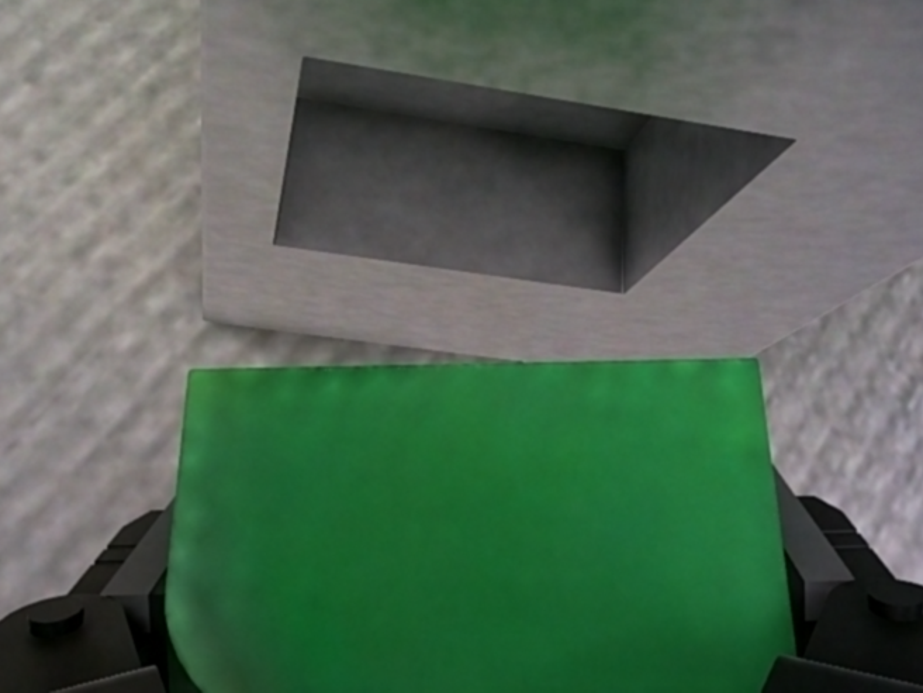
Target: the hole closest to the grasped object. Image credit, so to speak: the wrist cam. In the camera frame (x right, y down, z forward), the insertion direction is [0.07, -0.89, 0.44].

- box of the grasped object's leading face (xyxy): [187, 356, 759, 465]
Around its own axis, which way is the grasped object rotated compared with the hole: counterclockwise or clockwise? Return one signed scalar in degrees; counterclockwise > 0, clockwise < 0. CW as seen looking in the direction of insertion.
14.7
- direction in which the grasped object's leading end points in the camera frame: [-0.01, -0.90, 0.43]
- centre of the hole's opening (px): (497, 199)
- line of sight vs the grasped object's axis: 78.5°
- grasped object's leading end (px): (479, 422)
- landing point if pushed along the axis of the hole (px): (493, 201)
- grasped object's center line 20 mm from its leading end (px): (481, 580)
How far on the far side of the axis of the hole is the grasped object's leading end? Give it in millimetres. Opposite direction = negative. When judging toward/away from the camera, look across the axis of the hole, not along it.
0.5
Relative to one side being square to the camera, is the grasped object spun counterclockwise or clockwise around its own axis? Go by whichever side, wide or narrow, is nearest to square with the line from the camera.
counterclockwise
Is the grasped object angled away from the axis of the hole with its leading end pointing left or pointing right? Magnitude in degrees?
4.4° left
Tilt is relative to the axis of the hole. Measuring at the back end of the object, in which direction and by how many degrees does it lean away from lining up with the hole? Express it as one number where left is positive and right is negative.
-4.4°
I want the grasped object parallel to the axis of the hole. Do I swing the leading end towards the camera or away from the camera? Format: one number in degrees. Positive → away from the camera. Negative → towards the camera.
0.8
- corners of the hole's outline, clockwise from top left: (302, 55), (798, 139), (624, 294), (272, 245)
